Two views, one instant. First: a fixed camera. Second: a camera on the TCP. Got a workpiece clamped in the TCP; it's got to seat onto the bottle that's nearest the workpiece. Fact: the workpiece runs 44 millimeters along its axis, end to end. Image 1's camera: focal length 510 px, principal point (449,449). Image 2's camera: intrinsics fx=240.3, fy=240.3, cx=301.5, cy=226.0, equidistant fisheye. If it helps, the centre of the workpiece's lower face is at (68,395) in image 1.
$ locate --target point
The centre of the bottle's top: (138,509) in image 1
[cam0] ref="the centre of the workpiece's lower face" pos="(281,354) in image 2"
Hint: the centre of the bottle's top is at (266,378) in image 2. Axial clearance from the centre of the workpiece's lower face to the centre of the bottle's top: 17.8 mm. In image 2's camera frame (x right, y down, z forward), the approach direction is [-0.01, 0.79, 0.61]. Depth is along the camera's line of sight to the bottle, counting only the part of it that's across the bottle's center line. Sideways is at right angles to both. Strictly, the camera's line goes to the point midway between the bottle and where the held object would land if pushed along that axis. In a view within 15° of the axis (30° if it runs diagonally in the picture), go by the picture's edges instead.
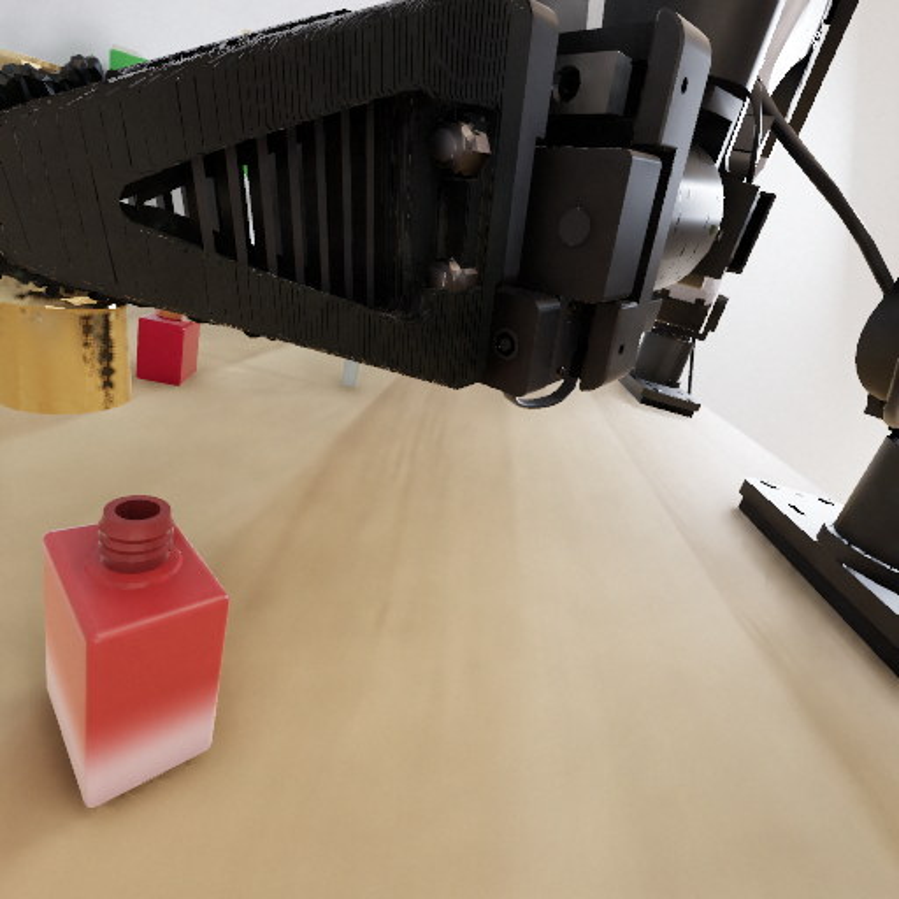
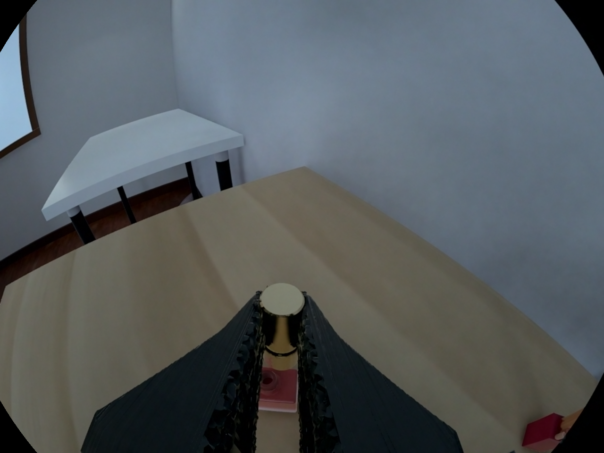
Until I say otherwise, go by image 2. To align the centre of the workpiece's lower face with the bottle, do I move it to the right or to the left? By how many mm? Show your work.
Bottom at (281,354), bottle at (266,378)
Gap along the axis ≈ 17.8 mm
Pushed straight on, it lands at (283,366)
Its miss has a component of 19.8 px to the right
Scale that way ≈ 1.89 px/mm
Offset = 19.8 / 1.89 = 10.5 mm
So: 10.5 mm left
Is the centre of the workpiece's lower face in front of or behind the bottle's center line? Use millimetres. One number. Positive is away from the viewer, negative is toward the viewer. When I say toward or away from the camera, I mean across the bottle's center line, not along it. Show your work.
Image 2: bottom at (281,354), bottle at (266,378)
Image 1: bottom at (68,395), bottle at (138,509)
Let g be the gap along the axis, d the offset away from image 2's camera, and s the offset to the right in image 2
s ≈ 10.5 mm
In image 2 it looks 8.6 mm out along the axis: 0.3 g + 0.95 d - 0.12 s = 8.6
In image 1 it looks 18.1 mm out along the axis: 0.85 g - 0.31 d + 0.41 s = 18.1
Solving: g = 17.9 mm, d = 4.7 mm
So: 4.7
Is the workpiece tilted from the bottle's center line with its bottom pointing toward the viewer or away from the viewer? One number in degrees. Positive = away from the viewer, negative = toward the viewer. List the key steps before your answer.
Bottom at (281,354)
30 mm back along its center line: (281,320)
If it were straight, that would be at (276,324)
The difference has a component of 3.1 px away from the viewer
At about 2.29 px/mm, that's 3.1 / 2.29 = 1.4 mm
Its top leans asin(1.4 / 30) = 3° that way, so its bottom points toward the viewer
So: -3
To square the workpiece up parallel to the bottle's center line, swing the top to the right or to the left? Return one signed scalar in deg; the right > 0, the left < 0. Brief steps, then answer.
Bottom at (281,354)
30 mm back along its center line: (281,320)
If it were straight, that would be at (276,324)
The difference has a component of 5.8 px to the right
At about 2.66 px/mm, that's 5.8 / 2.66 = 2.2 mm
Its top leans asin(2.2 / 30) = 4° that way, so its bottom points to the left
So: -4
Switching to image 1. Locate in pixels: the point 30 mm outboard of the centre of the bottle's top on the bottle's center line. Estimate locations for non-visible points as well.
(146,338)
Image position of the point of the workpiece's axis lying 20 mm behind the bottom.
(53,262)
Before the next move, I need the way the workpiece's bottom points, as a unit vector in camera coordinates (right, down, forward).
[-0.17, 0.91, 0.37]
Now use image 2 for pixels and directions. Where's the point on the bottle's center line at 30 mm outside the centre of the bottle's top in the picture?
(258,359)
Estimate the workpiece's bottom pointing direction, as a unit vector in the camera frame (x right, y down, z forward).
[-0.07, 0.83, 0.55]
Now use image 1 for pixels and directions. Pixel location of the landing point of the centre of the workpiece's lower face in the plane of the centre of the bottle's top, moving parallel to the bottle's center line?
(68,493)
